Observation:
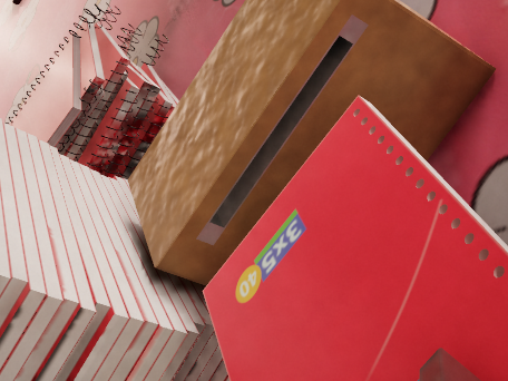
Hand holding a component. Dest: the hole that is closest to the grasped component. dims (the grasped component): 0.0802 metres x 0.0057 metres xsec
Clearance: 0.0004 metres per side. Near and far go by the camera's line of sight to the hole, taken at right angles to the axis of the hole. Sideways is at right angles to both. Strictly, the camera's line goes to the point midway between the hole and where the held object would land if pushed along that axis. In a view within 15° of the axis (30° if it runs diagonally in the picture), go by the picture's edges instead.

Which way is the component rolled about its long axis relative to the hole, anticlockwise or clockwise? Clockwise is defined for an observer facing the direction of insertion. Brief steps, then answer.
Across its leading end, its midline runs from (209, 294) to (365, 99)
Matched to the hole, that would run from (216, 297) to (358, 95)
So it's rolled about 4° clockwise
Answer: Clockwise
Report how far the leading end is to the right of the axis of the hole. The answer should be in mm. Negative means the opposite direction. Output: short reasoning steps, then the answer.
Leading end at (284, 199), hole at (279, 135)
Gap along the axis ≈ 32.5 mm
Pushed straight in, it lands at (253, 149)
Its miss has a component of 28.8 px to the left
Scale that way ≈ 2.88 px/mm
Offset = 28.8 / 2.88 = 10.0 mm
Answer: -10.0
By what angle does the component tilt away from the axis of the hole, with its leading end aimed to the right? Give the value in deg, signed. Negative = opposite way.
1
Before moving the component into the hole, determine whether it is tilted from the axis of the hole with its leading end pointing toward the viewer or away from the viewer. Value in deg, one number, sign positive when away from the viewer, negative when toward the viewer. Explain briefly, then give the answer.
Leading end at (284, 199)
50 mm back along its center line: (339, 298)
If it were straight, that would be at (349, 305)
The difference has a component of 10.9 px toward the viewer
At about 2.71 px/mm, that's 10.9 / 2.71 = 4.0 mm
Its tail end leans asin(4.0 / 50) = 5° that way, so its leading end points away from the viewer
Answer: 5
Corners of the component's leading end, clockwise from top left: (358, 94), (371, 104), (216, 297), (202, 290)
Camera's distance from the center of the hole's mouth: 26.9 cm
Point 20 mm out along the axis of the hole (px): (299, 164)
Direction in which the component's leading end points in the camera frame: [-0.25, -0.40, 0.88]
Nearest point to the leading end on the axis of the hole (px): (313, 184)
